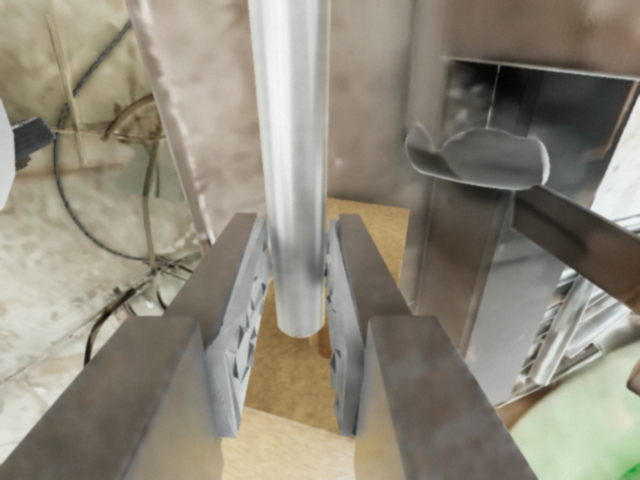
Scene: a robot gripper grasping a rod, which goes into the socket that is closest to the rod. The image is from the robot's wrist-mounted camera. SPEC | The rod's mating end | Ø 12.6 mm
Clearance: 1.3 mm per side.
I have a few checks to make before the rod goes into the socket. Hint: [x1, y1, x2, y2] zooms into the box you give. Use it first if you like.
[120, 120, 440, 440]
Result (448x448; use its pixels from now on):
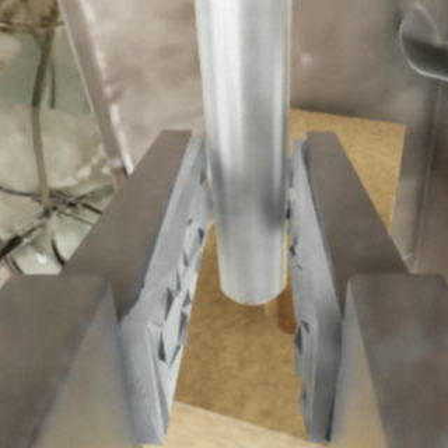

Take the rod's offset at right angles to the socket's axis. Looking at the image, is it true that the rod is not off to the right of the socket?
Yes

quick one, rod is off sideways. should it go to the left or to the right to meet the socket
to the right

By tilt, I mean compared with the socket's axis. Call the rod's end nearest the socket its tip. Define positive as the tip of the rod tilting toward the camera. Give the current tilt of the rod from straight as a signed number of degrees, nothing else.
13

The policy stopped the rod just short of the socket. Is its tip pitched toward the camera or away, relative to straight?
Its tip is pitched toward the camera.

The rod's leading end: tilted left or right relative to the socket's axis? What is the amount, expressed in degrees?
Right, 2 deg

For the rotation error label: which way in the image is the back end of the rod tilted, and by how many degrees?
Left, 2°

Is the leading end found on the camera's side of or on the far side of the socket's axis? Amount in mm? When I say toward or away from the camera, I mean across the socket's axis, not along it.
Camera's side, 5.6 mm

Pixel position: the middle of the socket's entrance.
(303, 303)

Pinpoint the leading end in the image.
(253, 290)

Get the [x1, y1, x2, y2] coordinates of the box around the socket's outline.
[263, 274, 343, 336]

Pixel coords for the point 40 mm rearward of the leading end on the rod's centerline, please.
(245, 51)

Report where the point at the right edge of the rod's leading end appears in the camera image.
(286, 290)

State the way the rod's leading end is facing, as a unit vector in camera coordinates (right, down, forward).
[0.01, 0.95, 0.32]

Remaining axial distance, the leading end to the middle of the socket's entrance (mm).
9.1 mm

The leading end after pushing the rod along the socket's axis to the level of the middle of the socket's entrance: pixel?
(254, 326)

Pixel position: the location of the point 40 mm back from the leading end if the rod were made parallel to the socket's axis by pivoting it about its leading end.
(250, 66)

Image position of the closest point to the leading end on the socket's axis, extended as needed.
(305, 268)

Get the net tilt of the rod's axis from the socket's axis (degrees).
13 deg
